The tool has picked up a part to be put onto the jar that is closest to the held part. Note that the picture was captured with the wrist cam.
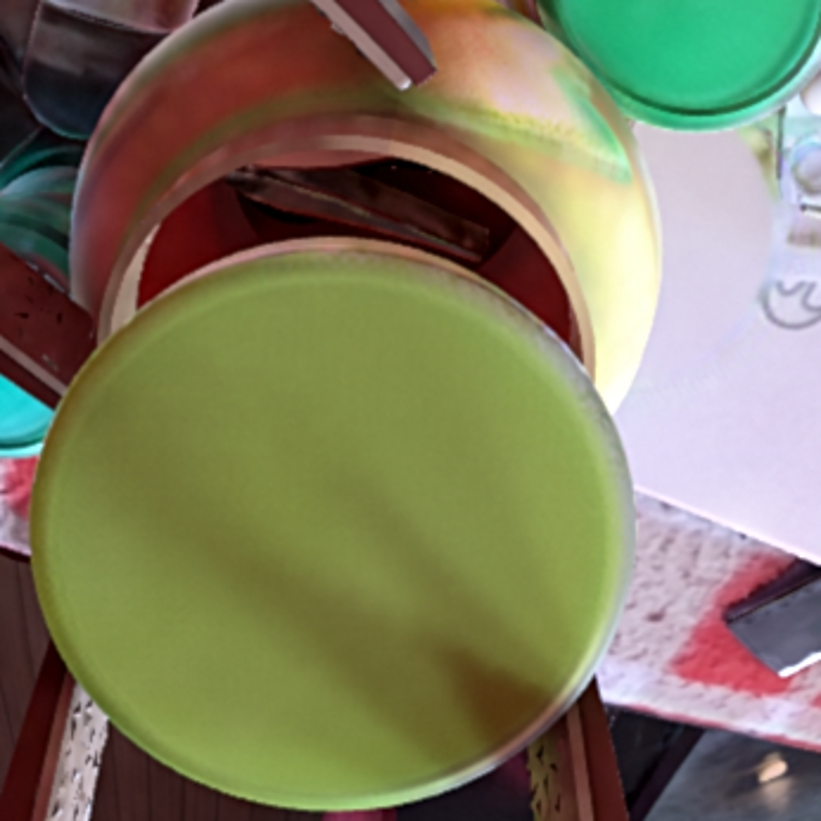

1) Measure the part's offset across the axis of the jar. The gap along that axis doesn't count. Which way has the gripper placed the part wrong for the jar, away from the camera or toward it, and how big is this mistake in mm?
Away from the camera, 14 mm.
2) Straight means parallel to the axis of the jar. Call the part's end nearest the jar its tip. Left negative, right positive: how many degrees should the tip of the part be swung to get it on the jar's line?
3°
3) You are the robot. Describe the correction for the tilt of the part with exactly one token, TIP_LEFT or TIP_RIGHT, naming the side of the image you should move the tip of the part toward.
TIP_RIGHT
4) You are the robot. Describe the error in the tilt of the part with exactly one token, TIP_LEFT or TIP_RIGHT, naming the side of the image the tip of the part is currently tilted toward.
TIP_LEFT
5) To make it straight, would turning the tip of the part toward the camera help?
Yes
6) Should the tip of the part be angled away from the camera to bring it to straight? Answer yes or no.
no
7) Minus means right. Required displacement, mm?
2 mm
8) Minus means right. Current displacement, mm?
-2 mm
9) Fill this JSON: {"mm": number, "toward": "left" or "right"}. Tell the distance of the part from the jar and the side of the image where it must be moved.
{"mm": 2, "toward": "left"}
